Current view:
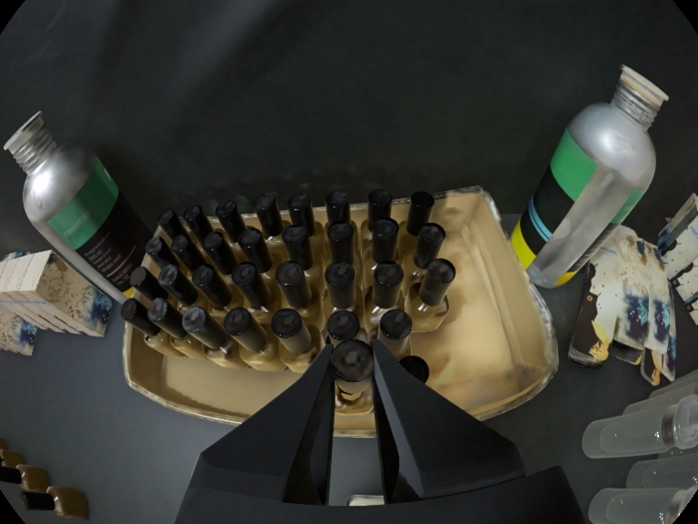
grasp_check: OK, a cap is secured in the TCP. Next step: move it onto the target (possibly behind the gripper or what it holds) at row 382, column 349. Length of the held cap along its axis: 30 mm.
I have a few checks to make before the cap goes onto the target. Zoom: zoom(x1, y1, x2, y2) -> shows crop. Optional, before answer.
zoom(310, 340, 410, 440)
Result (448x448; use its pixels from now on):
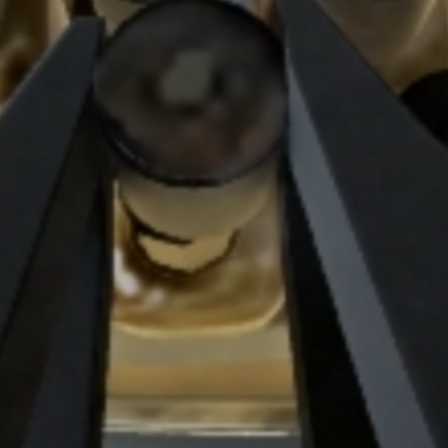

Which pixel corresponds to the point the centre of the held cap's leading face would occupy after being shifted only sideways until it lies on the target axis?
[174, 183]

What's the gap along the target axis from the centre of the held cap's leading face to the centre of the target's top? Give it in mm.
Unclear from nearly end-on: roughly 0 to 14 mm. A side view would help.

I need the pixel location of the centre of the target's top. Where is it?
[175, 189]

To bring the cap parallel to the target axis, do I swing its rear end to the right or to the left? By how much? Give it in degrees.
left, 1°

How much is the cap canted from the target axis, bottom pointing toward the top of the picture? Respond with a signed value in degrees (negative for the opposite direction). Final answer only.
-1

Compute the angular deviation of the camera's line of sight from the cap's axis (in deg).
12°

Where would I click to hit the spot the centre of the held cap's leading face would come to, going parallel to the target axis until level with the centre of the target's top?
[196, 169]

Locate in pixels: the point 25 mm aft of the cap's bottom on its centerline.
[193, 101]

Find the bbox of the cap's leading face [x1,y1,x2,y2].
[114, 86, 277, 241]

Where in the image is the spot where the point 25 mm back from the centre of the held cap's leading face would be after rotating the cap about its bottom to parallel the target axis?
[188, 106]

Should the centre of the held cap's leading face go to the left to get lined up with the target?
yes

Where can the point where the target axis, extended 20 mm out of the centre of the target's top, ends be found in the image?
[166, 151]
